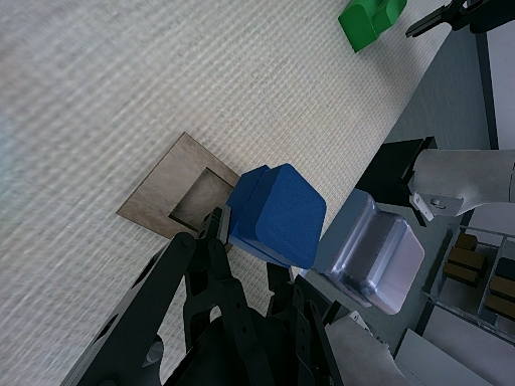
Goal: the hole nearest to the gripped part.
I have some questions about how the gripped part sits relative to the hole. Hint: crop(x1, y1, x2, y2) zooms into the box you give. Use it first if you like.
crop(120, 80, 350, 310)
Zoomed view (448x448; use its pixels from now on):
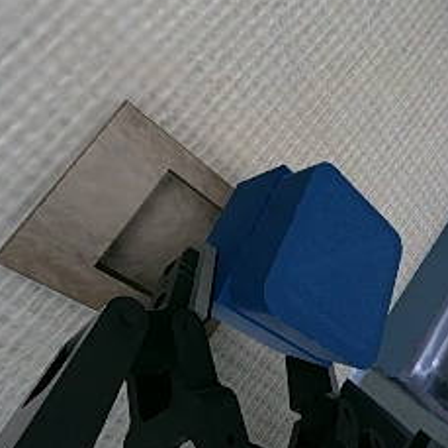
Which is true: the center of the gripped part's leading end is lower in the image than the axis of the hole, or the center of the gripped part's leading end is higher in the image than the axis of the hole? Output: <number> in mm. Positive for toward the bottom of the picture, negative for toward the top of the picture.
5.9
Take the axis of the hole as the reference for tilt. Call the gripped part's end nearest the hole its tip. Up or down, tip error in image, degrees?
Down 14°
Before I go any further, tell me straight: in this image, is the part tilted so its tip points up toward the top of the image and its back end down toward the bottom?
No
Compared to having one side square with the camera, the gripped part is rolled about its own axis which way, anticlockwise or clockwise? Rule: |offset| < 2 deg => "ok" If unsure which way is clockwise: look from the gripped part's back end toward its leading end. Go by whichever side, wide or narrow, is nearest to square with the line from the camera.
clockwise
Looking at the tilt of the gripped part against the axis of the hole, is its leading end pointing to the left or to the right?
left
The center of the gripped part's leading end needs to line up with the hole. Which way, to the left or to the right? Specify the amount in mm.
left, 30.9 mm
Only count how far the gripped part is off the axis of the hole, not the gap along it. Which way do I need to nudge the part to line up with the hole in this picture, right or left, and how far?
Left, 30.9 mm
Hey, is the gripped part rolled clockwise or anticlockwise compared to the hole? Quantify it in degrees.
0 deg
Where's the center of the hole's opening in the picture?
[181, 248]
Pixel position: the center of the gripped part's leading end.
[257, 267]
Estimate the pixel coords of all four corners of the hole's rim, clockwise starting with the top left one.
[169, 168], [254, 233], [193, 321], [93, 266]
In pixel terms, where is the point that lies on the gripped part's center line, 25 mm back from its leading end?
[289, 266]
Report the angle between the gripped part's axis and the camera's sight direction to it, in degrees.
35 deg
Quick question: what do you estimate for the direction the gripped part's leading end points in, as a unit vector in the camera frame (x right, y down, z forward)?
[-0.60, 0.13, 0.79]
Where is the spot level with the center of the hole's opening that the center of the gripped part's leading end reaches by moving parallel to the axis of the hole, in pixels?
[233, 252]
